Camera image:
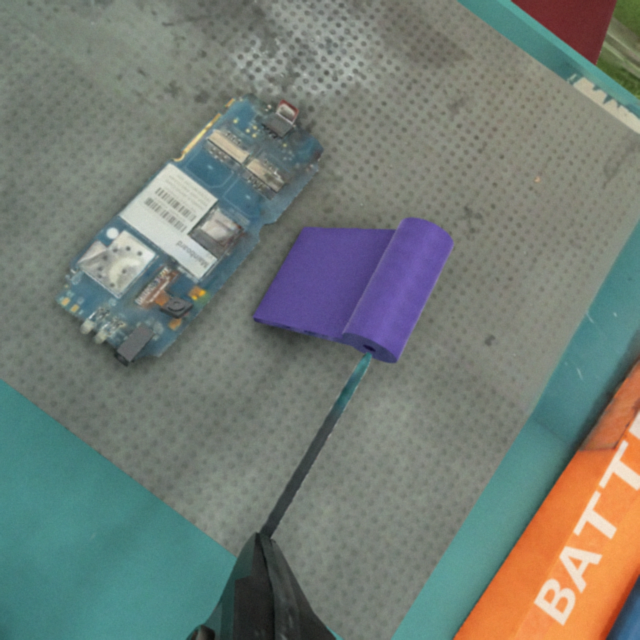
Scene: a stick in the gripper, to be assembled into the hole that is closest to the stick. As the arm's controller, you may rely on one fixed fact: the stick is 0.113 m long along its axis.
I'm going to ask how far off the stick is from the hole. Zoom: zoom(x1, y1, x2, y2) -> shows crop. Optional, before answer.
zoom(290, 290, 440, 440)
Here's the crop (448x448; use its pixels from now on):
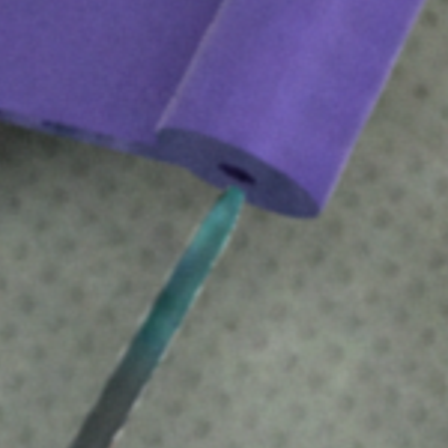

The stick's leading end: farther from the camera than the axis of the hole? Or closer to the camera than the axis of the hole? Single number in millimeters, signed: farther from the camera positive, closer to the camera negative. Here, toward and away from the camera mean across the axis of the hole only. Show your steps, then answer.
Leading end at (236, 190), hole at (237, 174)
Gap along the axis ≈ 2.6 mm
Pushed straight in, it lands at (247, 168)
Its miss has a component of 9.2 px closer to the camera
Scale that way ≈ 2.44 px/mm
Offset = 9.2 / 2.44 = 3.8 mm
Answer: -3.8

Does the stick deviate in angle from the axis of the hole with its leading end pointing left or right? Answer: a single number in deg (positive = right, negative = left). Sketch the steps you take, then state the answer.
Leading end at (236, 190)
20 mm back along its center line: (141, 355)
If it were straight, that would be at (150, 363)
The difference has a component of 10.8 px left
At about 10.05 px/mm, that's 10.8 / 10.05 = 1.1 mm
Its back end leans asin(1.1 / 20) = 3° that way, so its leading end points right
Answer: 3

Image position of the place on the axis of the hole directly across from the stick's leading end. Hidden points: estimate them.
(226, 195)
